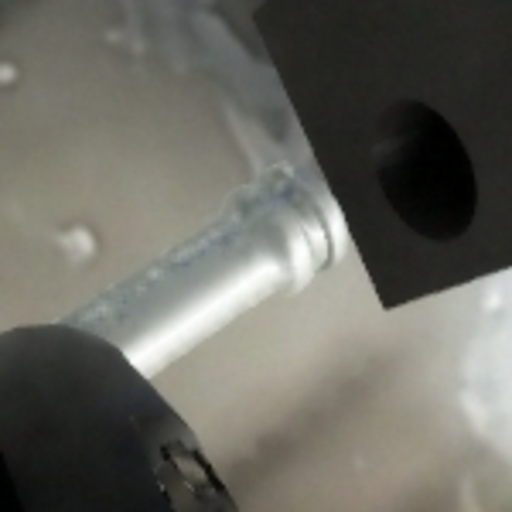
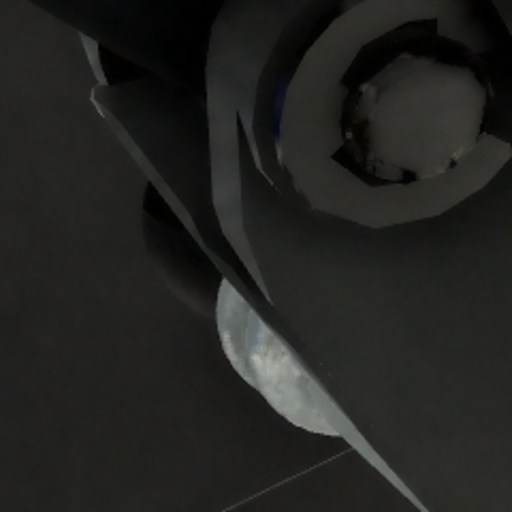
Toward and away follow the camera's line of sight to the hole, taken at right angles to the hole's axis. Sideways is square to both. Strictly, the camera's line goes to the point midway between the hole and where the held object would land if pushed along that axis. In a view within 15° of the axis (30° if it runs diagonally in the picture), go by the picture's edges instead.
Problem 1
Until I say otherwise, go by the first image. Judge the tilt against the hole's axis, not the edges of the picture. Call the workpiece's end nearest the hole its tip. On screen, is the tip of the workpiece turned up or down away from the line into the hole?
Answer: up
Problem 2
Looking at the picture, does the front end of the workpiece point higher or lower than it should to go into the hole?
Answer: higher
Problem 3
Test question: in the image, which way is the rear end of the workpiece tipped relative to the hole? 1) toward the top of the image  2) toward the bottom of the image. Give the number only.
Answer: 2
